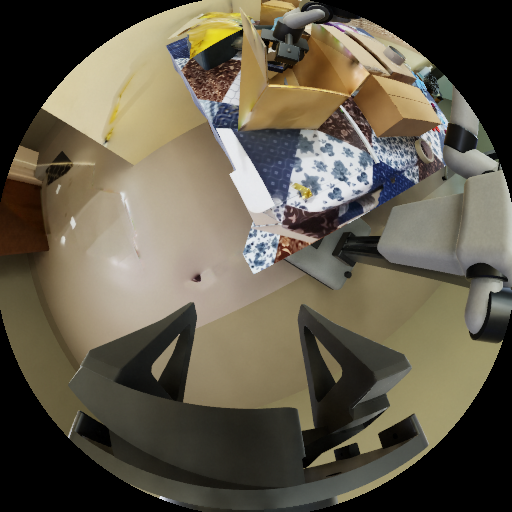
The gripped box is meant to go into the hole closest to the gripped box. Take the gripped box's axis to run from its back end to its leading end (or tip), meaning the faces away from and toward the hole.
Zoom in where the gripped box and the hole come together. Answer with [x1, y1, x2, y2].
[230, 30, 330, 130]
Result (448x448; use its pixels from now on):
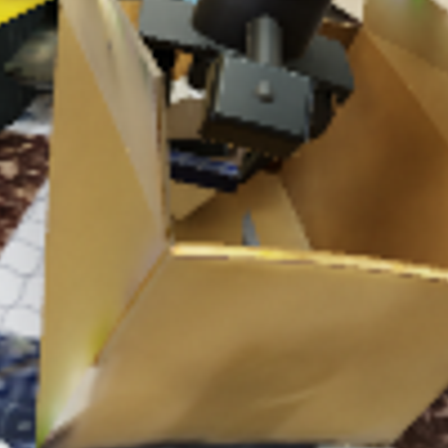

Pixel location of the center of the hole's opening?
(185, 148)

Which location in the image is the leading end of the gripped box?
(191, 163)

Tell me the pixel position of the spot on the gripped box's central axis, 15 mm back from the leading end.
(191, 170)

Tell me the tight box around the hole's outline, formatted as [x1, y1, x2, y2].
[141, 140, 230, 157]

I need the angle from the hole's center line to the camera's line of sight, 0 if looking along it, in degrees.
35

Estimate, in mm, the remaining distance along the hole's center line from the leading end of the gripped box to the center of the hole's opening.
Can't tell exactly from this far: roughly 0 to 53 mm. A closer look would settle it.

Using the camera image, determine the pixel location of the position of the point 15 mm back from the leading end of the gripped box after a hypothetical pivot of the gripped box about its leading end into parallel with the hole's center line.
(195, 176)

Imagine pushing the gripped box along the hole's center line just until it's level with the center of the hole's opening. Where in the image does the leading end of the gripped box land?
(186, 148)

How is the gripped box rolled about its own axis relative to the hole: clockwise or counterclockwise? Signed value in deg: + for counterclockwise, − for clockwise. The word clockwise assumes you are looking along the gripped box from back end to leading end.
-11

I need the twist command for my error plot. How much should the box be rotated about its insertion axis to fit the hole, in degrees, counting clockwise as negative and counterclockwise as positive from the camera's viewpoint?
11°

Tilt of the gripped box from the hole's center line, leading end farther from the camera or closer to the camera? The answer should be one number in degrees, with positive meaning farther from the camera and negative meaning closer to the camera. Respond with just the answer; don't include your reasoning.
19
